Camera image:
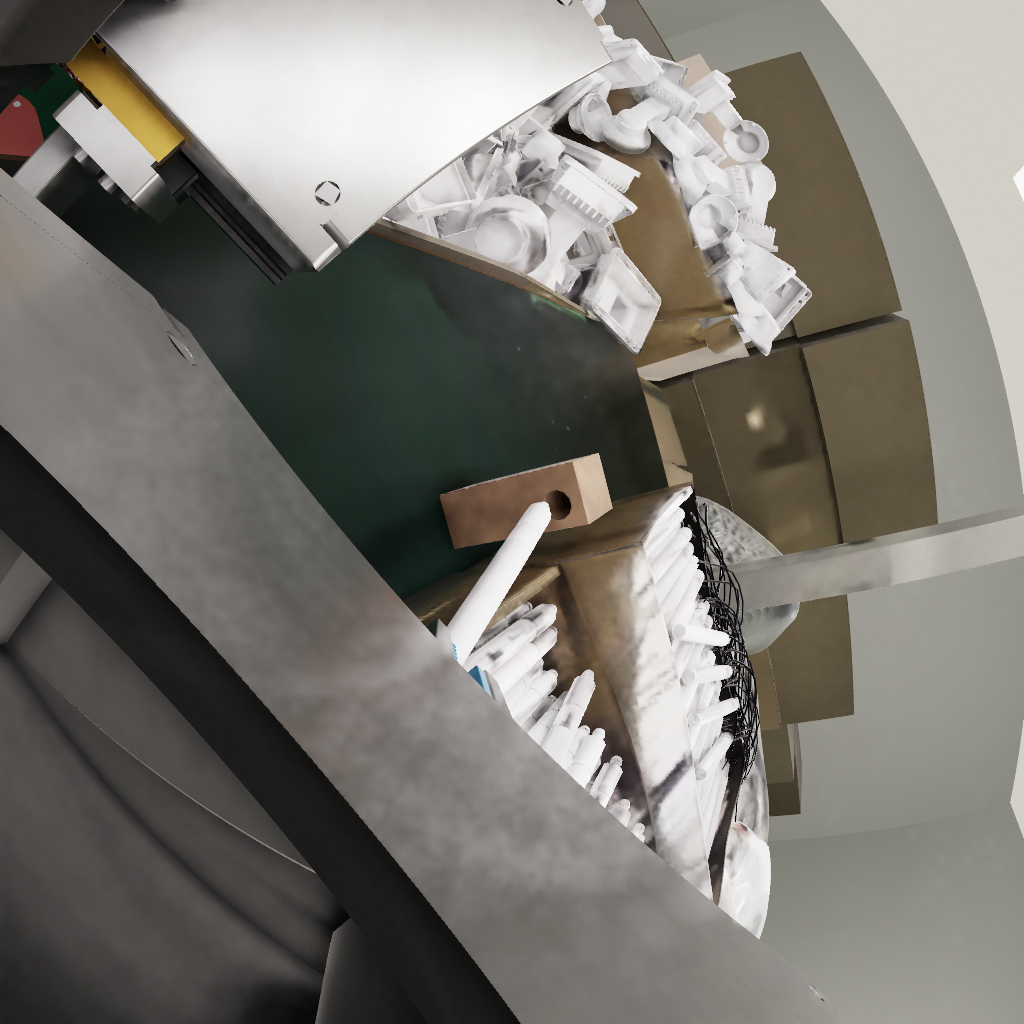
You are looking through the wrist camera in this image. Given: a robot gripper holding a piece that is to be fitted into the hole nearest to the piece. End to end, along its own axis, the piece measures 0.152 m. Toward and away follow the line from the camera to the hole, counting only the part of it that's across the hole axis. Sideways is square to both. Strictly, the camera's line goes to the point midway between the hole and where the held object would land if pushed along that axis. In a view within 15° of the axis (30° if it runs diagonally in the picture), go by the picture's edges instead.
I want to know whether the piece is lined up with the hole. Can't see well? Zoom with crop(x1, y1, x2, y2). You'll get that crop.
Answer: crop(480, 450, 630, 600)
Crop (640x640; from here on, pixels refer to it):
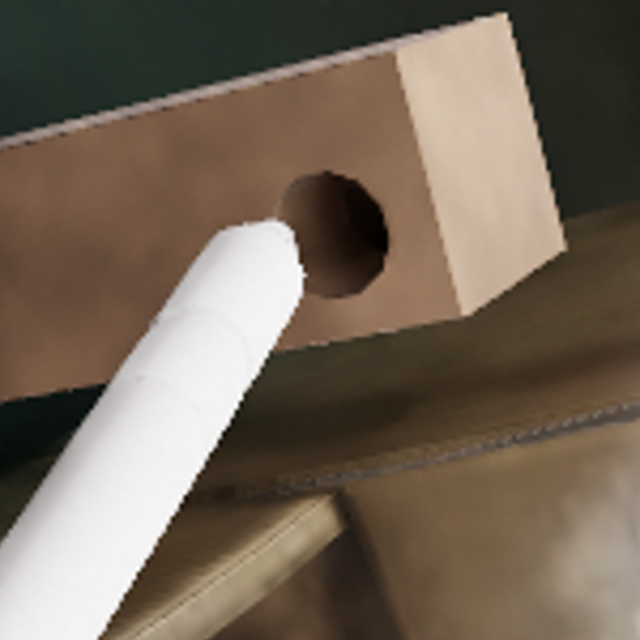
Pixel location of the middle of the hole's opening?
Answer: (328,235)
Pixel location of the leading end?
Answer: (272,241)
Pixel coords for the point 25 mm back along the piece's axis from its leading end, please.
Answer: (206,345)
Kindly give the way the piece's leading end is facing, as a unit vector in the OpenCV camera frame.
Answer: [0.32, -0.43, 0.85]
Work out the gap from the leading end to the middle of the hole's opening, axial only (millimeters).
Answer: 24.4
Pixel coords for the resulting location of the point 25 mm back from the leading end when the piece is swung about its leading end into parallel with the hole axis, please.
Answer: (170,291)
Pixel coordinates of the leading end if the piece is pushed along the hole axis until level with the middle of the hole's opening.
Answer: (356,200)
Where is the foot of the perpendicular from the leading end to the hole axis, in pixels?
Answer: (243,279)
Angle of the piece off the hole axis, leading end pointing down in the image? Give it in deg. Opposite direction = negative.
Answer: -15
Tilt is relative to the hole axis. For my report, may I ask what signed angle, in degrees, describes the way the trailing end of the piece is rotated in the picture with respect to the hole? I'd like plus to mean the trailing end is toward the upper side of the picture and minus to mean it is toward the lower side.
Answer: -15°
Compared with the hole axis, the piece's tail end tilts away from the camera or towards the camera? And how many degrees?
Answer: 1° towards
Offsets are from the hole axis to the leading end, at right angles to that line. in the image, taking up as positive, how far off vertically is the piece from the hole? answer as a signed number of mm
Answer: +2.3 mm
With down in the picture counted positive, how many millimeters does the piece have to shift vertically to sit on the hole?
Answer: 2.3 mm
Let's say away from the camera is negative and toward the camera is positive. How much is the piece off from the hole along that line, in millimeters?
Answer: +5.4 mm
